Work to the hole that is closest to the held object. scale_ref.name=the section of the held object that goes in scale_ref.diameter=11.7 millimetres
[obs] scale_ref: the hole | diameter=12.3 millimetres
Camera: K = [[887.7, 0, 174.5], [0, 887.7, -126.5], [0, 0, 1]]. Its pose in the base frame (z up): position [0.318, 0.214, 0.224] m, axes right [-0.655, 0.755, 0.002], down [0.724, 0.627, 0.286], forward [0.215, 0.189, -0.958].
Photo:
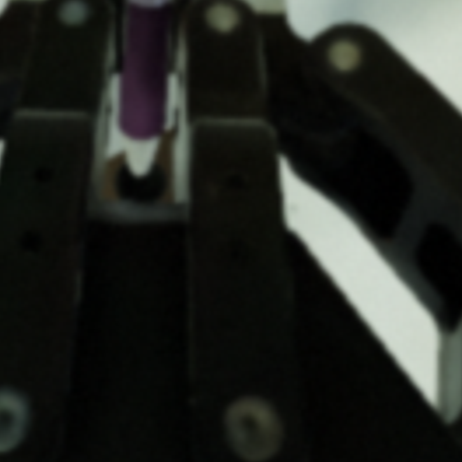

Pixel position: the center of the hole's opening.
(140, 182)
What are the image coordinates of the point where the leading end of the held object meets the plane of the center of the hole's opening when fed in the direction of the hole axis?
(138, 201)
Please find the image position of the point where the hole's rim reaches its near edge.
(139, 204)
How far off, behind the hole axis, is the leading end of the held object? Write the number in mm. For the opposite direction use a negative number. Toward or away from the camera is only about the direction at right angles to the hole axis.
-5.2
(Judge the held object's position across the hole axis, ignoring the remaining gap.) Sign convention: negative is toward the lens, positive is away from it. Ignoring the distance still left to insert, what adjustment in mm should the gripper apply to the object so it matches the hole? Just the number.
5.2
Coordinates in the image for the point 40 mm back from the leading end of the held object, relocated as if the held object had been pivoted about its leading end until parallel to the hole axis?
(143, 70)
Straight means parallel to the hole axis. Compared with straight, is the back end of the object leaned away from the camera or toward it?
Away from the camera
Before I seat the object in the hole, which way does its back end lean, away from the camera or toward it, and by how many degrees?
Away from the camera, by 12 degrees.
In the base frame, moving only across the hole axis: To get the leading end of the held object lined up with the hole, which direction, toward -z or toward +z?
-z
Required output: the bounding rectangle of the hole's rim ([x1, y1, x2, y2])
[116, 160, 164, 204]
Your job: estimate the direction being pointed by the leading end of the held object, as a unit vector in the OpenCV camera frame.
[-0.06, 0.87, 0.49]
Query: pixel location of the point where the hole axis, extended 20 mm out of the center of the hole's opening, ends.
(142, 139)
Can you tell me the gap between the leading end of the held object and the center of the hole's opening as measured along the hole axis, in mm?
15.1 mm
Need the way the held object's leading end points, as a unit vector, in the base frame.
[0.77, 0.60, -0.22]
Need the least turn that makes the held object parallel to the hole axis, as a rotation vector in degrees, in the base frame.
[-7, 10, 0]
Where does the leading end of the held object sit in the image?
(139, 169)
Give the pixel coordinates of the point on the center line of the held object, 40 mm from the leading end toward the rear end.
(146, 40)
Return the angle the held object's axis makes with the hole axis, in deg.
12°
